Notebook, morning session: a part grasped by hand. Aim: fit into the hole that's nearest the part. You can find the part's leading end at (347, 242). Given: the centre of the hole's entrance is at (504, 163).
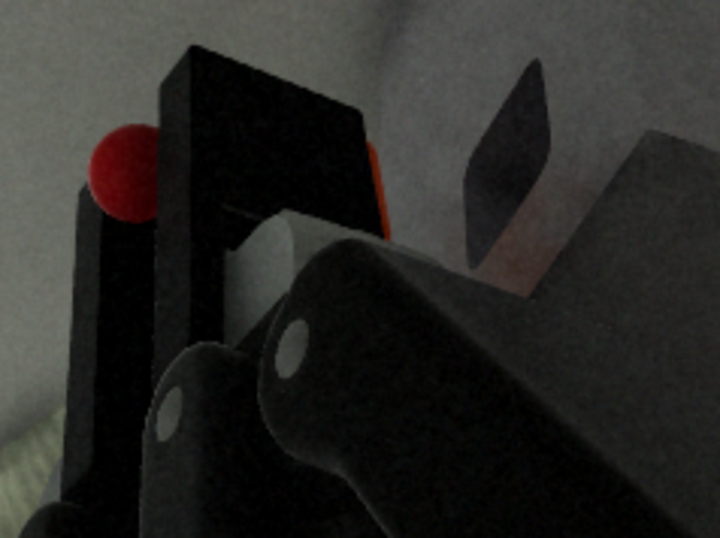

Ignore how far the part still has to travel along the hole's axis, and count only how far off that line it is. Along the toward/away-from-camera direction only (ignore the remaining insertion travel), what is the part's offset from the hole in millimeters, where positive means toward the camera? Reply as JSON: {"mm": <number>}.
{"mm": -8.3}

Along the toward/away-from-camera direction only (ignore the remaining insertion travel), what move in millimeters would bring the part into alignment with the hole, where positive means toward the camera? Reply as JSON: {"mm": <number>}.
{"mm": 8.3}

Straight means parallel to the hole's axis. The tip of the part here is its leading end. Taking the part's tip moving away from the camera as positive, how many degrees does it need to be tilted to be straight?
-14°

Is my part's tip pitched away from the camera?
Yes.

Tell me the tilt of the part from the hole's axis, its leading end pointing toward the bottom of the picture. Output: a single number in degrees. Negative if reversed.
1
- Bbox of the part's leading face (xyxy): [298, 138, 403, 348]
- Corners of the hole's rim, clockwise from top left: (539, 46), (553, 157), (468, 283), (462, 168)
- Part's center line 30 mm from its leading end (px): (101, 159)
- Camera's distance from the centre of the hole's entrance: 16.3 cm
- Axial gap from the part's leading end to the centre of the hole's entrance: 11.7 mm
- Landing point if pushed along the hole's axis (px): (445, 273)
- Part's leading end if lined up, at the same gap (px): (404, 129)
